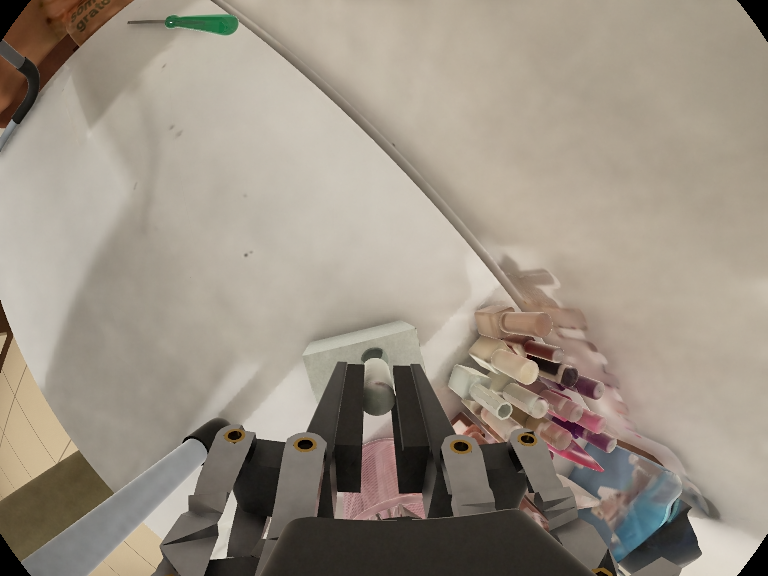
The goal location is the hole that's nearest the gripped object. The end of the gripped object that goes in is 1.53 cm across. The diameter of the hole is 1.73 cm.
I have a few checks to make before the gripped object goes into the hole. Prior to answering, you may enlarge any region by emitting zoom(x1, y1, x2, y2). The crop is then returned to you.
zoom(320, 320, 420, 420)
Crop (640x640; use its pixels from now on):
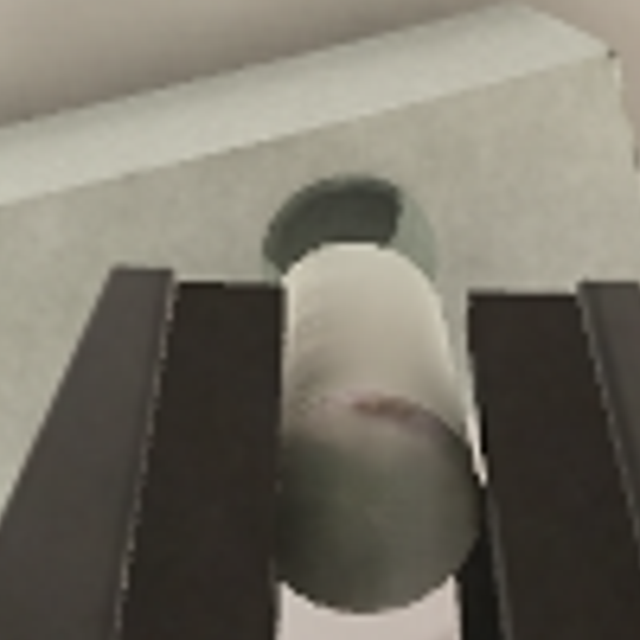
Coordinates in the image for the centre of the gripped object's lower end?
(354, 323)
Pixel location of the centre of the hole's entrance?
(350, 261)
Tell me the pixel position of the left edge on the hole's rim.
(260, 263)
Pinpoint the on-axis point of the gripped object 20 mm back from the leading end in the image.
(363, 387)
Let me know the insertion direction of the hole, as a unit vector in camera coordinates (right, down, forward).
[-0.13, 0.01, 0.99]
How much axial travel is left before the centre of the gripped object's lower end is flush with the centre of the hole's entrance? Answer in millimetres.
Unclear from nearly end-on: about 19 to 40 mm. A side view would help.
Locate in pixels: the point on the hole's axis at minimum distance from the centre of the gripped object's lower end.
(379, 320)
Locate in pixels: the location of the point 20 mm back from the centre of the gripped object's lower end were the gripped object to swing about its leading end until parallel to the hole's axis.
(383, 387)
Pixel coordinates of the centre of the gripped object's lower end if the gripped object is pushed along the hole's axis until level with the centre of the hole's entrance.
(328, 264)
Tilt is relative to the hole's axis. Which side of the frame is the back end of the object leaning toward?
Left
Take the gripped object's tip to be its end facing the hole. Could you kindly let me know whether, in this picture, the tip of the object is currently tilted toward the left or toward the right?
The tip is tilted toward the right.
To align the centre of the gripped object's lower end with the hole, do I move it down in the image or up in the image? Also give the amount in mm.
0.2 mm up
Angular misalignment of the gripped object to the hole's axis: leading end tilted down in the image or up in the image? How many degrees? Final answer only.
0°
